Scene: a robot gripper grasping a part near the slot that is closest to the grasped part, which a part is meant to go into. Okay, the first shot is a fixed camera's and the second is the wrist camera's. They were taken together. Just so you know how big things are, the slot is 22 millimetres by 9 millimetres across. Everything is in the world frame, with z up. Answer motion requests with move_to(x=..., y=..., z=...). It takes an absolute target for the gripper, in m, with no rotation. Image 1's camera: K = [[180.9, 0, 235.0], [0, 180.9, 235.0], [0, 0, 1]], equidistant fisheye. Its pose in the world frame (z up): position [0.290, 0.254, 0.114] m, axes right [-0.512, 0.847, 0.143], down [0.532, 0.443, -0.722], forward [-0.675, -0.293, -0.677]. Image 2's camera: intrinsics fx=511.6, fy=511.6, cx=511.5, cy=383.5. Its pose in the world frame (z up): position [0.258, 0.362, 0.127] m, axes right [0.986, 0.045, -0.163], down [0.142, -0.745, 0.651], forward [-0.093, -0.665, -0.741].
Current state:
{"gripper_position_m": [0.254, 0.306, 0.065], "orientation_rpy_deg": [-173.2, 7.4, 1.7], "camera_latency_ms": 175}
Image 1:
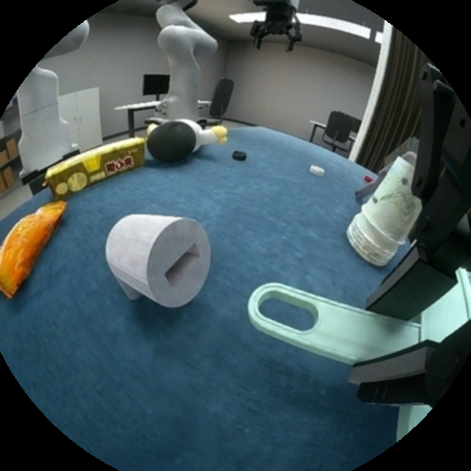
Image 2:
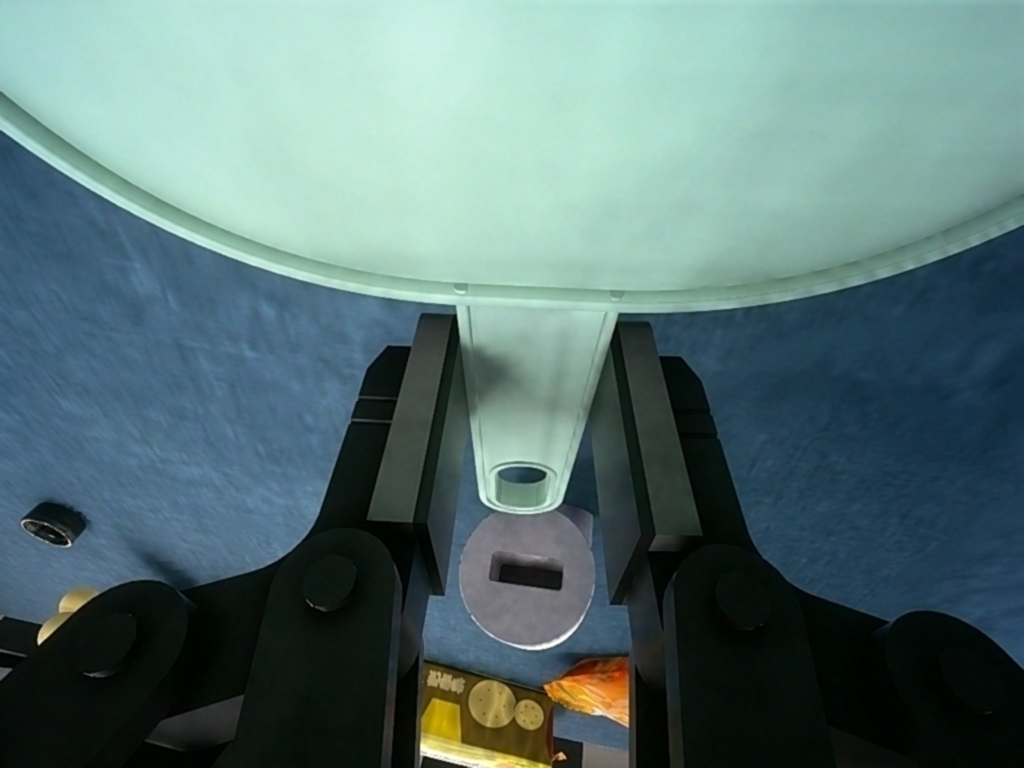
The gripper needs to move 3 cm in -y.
move_to(x=0.254, y=0.276, z=0.065)
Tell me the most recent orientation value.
[-173.2, 7.4, 1.7]
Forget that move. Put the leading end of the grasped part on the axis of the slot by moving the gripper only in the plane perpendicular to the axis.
move_to(x=0.256, y=0.302, z=0.077)
